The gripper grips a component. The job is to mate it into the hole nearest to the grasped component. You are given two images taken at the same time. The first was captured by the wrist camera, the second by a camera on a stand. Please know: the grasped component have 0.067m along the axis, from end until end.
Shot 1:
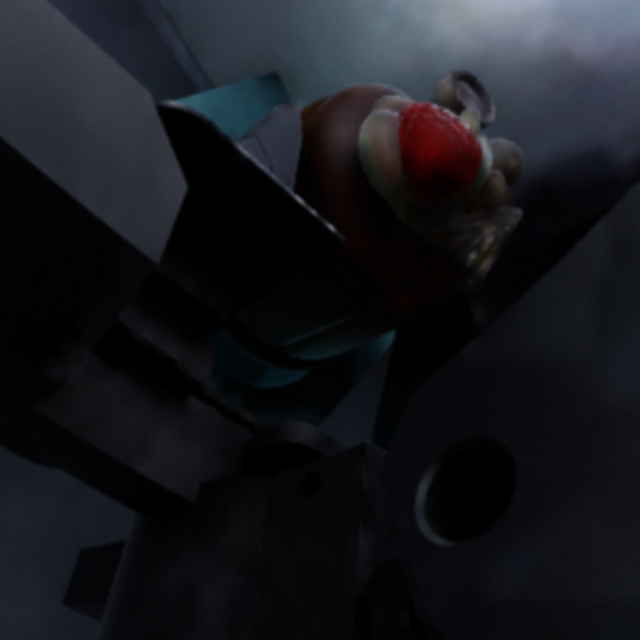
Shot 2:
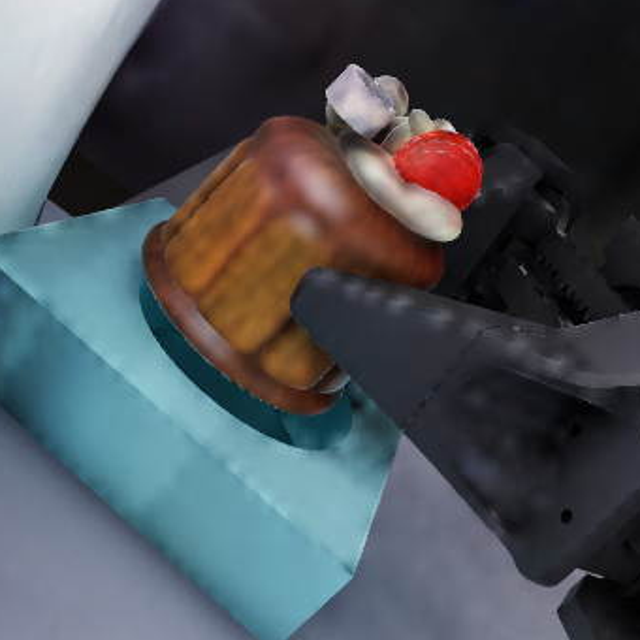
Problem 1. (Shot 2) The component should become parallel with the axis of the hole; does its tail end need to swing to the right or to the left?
left
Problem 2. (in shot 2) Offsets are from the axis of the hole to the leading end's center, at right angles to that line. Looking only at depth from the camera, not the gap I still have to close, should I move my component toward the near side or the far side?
Toward the near side.
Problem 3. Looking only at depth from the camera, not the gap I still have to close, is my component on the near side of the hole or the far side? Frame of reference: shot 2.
It's on the far side.
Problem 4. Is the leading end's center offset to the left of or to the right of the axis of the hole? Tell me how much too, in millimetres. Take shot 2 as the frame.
left, 6.7 mm
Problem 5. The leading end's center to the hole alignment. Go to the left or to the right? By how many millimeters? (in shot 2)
right, 6.7 mm
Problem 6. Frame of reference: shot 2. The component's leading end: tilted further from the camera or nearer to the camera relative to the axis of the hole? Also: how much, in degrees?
further, 1 degree
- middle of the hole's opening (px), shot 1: (253, 262)
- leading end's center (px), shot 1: (282, 252)
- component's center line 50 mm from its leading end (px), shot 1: (435, 178)
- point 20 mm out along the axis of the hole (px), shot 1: (310, 235)
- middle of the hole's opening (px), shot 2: (250, 349)
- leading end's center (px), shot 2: (241, 318)
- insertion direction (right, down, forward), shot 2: [-0.55, 0.71, 0.43]
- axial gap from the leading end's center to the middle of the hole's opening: 4.3 mm
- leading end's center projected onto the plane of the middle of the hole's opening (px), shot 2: (231, 330)
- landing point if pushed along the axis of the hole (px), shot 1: (270, 257)
